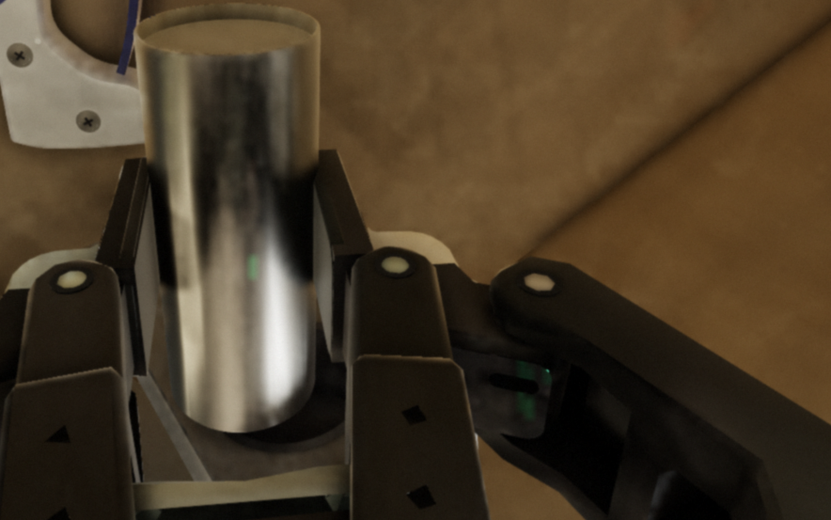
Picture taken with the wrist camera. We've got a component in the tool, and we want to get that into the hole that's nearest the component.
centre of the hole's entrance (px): (291, 380)
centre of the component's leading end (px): (243, 376)
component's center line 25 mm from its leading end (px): (238, 282)
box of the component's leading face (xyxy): [170, 329, 314, 433]
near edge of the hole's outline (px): (307, 439)
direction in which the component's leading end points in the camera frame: [0.01, 0.89, 0.45]
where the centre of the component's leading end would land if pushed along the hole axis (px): (249, 401)

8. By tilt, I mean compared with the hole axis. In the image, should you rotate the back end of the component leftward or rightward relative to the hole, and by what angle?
Leftward, 9°

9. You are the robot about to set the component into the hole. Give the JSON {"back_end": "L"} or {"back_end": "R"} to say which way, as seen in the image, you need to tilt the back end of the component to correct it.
{"back_end": "L"}

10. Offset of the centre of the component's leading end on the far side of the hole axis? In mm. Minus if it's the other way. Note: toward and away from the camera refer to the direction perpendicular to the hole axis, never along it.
-3

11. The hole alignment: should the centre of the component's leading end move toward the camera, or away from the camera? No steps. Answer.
away

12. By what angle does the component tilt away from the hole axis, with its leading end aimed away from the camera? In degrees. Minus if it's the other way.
0
